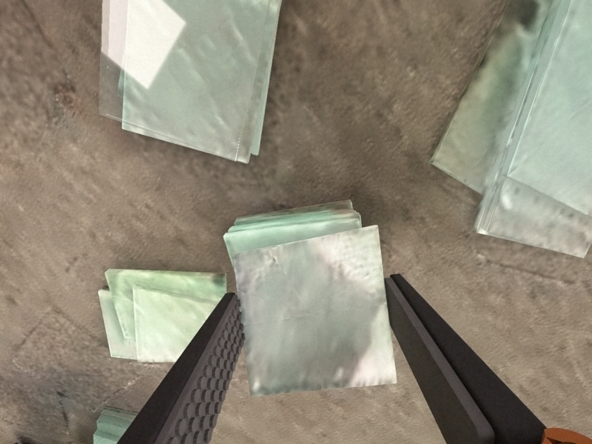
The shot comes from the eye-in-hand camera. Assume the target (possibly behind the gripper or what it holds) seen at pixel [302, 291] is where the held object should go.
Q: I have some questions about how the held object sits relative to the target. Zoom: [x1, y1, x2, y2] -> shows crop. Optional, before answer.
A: [130, 154, 420, 444]
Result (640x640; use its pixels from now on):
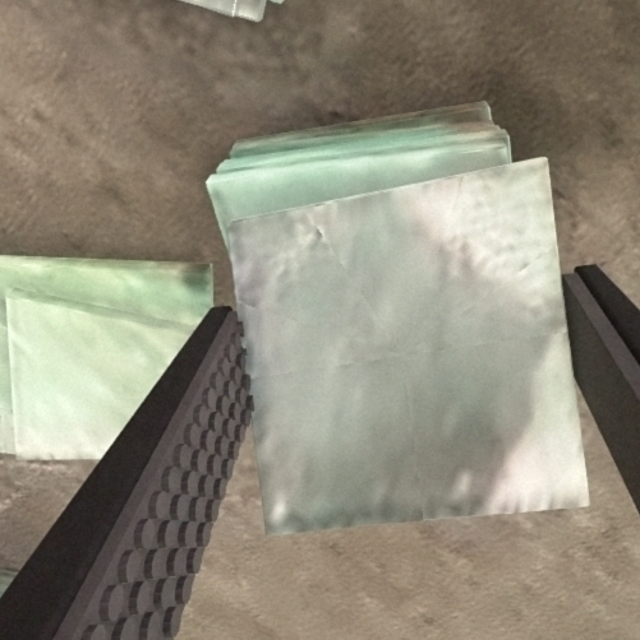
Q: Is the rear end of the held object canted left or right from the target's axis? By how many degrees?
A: Left, 3°
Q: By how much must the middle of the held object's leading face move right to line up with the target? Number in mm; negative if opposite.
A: -5
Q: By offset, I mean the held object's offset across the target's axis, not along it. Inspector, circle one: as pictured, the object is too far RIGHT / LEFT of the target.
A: Right
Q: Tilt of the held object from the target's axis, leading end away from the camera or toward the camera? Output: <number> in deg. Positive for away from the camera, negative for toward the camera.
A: +21
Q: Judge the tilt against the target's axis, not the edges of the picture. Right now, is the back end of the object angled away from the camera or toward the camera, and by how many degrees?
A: Toward the camera, 21 degrees
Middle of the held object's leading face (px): (403, 345)
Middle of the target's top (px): (380, 304)
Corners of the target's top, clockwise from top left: (204, 183), (509, 139), (530, 407), (278, 434)
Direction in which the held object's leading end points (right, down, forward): [0.08, 0.00, 1.00]
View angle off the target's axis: 37°
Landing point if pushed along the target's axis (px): (401, 303)
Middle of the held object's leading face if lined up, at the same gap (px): (379, 345)
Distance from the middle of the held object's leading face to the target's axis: 5 mm
